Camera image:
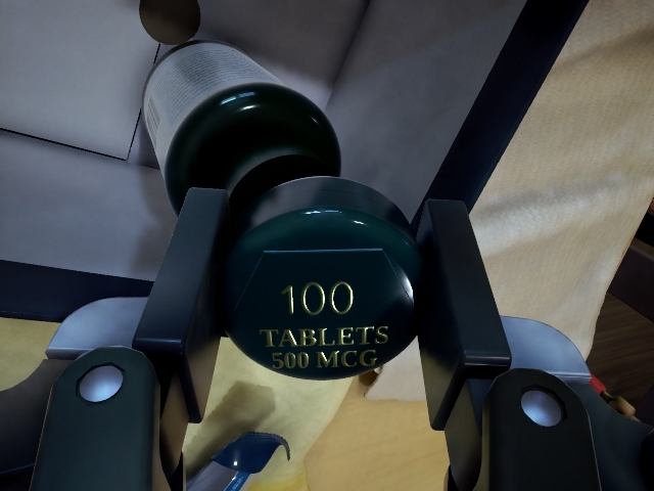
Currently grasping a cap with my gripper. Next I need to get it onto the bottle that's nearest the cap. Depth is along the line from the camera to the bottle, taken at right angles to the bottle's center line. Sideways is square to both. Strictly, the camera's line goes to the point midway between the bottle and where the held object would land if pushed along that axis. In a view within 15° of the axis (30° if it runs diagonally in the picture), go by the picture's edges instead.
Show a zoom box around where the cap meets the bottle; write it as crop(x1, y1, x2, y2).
crop(140, 100, 420, 380)
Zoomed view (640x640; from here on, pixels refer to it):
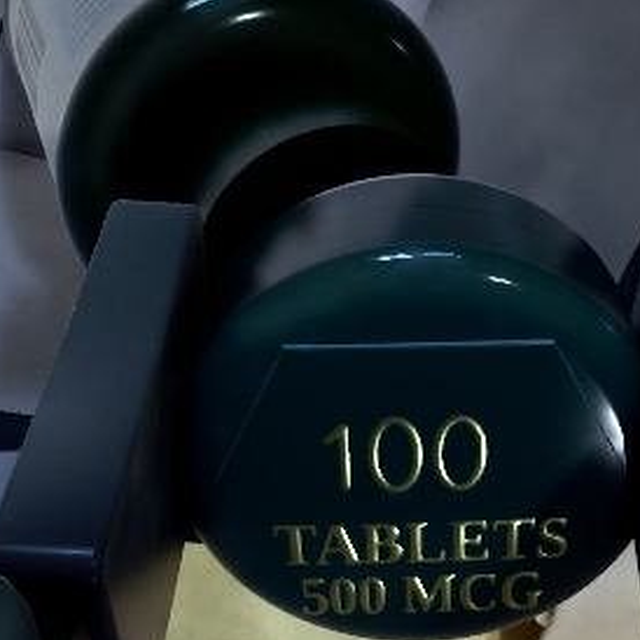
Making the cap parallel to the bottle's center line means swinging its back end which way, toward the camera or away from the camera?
away
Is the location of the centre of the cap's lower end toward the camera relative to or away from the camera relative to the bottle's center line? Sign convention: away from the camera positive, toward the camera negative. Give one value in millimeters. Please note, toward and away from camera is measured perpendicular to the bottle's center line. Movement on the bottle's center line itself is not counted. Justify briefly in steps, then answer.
Leading end at [416, 370], bottle at [337, 264]
Gap along the axis ≈ 21.1 mm
Pushed straight on, it lands at [341, 267]
Its miss has a component of 4.7 px away from the camera
Scale that way ≈ 7.96 px/mm
Offset = 4.7 / 7.96 = 0.6 mm
Final answer: 0.6
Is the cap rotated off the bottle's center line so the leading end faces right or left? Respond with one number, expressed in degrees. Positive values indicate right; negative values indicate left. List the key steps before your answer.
Leading end at [416, 370]
10 mm back along its center line: [419, 437]
If it were straight, that would be at [461, 432]
The difference has a component of 37.4 px left
At about 11.98 px/mm, that's 37.4 / 11.98 = 3.1 mm
Its back end leans asin(3.1 / 10) = 18° that way, so its leading end points right
Final answer: 18
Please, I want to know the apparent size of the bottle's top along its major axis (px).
292 px
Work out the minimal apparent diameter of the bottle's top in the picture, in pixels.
245 px
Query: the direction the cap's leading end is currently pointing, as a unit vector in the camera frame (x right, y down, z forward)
[-0.03, -0.53, 0.85]
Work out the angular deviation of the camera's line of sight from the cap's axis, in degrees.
34°
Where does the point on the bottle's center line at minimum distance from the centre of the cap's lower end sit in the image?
[412, 367]
